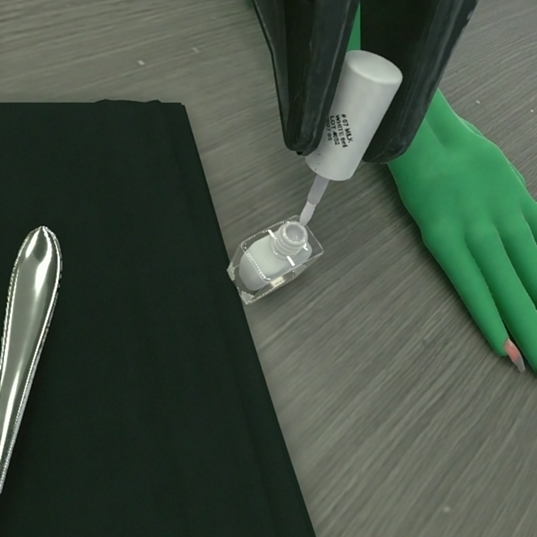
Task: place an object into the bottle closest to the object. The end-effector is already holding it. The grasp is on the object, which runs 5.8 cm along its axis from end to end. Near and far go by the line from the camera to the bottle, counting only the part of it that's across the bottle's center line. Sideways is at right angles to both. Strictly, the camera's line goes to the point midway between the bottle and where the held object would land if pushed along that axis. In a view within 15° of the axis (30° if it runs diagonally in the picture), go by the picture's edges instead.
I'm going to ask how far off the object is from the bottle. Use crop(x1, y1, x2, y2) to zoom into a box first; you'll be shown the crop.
crop(270, 150, 370, 250)
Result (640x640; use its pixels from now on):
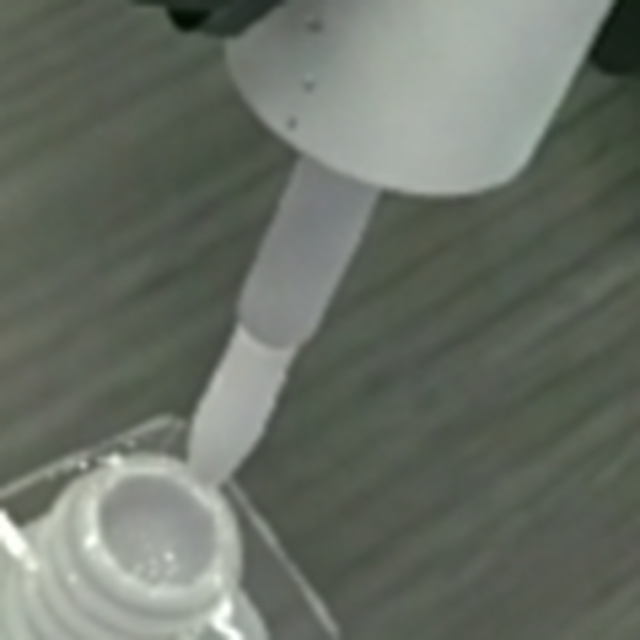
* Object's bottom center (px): [204, 475]
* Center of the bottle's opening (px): [160, 528]
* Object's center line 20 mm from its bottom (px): [328, 201]
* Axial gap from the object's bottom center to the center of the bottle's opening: 6.5 mm
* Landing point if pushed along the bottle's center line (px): [163, 528]
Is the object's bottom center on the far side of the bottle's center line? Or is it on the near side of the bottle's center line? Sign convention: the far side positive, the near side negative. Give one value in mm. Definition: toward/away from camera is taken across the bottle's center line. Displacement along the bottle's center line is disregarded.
0.1
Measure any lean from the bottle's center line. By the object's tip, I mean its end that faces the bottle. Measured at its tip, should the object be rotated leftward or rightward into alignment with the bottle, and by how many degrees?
Leftward, 10.5°
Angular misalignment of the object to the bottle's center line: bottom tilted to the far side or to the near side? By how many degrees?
11.2° to the near side
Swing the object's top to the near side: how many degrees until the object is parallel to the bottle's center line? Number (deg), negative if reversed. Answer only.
11.2
